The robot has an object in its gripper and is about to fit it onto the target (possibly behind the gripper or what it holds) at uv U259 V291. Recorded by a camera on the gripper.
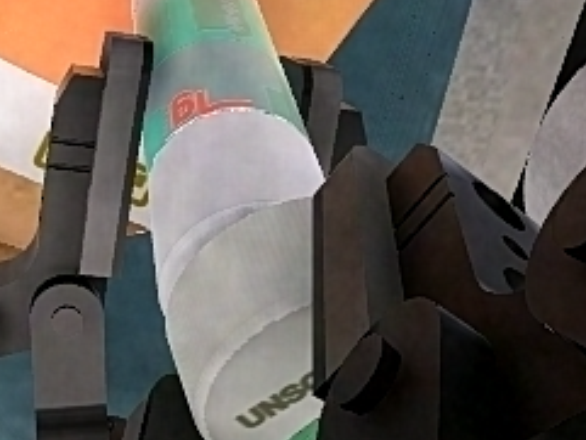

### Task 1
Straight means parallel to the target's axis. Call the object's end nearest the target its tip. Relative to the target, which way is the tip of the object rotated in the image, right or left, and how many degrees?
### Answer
Left, 7 degrees
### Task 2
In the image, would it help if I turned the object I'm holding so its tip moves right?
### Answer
Yes
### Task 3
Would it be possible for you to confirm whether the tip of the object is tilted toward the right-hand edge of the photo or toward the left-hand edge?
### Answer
It is tilted toward the left-hand edge.
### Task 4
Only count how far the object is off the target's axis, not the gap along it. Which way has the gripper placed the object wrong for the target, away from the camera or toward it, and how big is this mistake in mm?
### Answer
Toward the camera, 1 mm.
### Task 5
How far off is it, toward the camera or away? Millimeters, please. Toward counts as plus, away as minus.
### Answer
+1 mm
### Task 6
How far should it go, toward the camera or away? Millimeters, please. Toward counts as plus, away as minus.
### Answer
-1 mm
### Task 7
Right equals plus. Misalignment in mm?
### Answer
4 mm
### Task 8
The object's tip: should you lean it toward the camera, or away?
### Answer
away
